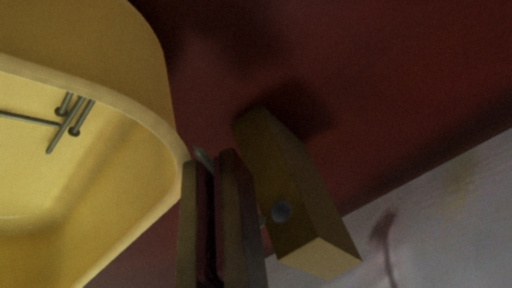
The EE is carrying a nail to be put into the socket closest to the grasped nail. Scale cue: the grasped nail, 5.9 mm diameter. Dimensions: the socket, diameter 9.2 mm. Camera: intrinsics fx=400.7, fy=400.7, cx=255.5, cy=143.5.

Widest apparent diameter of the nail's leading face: 14 px
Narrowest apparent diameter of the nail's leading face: 12 px
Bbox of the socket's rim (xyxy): [271, 201, 289, 222]
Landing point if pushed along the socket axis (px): (274, 229)

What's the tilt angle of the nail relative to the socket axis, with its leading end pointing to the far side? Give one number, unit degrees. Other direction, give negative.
7.3

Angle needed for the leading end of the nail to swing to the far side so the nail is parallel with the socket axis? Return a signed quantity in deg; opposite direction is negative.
-7.3
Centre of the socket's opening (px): (280, 211)

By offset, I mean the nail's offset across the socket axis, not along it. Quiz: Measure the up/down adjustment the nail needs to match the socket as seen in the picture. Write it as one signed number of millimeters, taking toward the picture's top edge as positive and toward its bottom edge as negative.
+7.9 mm

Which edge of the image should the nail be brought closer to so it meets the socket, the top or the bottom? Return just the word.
top
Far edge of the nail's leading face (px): (253, 218)
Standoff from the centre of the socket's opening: 12.6 mm

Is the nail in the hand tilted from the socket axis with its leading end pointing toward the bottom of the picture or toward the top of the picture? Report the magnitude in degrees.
Down, 11.5°

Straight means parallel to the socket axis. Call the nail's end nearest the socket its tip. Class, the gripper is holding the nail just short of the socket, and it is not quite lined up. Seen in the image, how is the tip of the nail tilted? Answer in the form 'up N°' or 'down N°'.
down 11.5°
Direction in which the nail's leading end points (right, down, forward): [0.34, 0.53, 0.77]
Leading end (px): (259, 221)
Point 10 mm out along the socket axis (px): (269, 205)
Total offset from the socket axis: 8.0 mm
